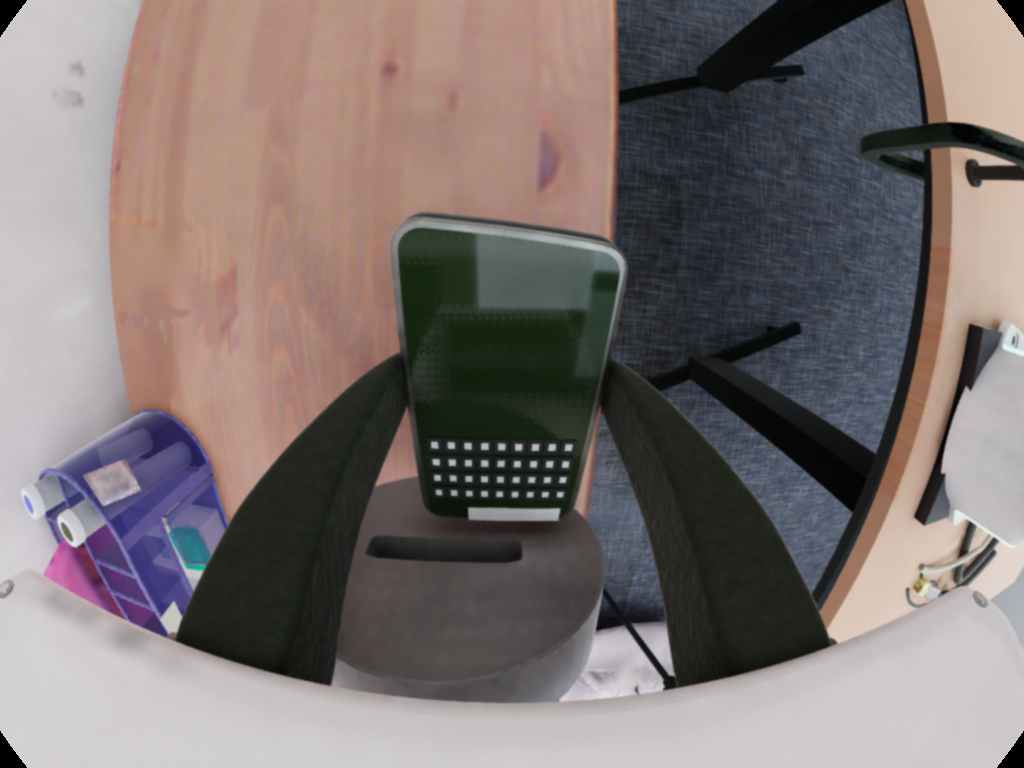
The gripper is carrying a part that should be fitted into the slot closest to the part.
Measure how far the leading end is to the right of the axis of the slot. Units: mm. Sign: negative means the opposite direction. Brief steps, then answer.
Leading end at [500, 510], slot at [443, 549]
Gap along the axis ≈ 9.3 mm
Pushed straight in, it lands at [500, 530]
Its miss has a component of 58.6 px to the right
Scale that way ≈ 2.65 px/mm
Offset = 58.6 / 2.65 = 22.1 mm
Answer: 22.1
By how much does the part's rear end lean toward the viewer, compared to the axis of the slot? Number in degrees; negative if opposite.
15
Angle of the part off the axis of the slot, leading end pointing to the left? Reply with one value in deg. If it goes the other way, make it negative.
0
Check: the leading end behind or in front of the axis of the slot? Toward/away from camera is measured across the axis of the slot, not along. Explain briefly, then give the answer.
Leading end at [500, 510], slot at [443, 549]
Gap along the axis ≈ 9.3 mm
Pushed straight in, it lands at [500, 530]
Its miss has a component of 16.7 px away from the viewer
Scale that way ≈ 1.62 px/mm
Offset = 16.7 / 1.62 = 10.3 mm
Answer: Behind
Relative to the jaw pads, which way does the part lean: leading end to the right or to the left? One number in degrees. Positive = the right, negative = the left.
1
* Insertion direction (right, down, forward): [0.00, 0.95, 0.30]
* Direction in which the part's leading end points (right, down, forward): [-0.02, 0.85, 0.53]
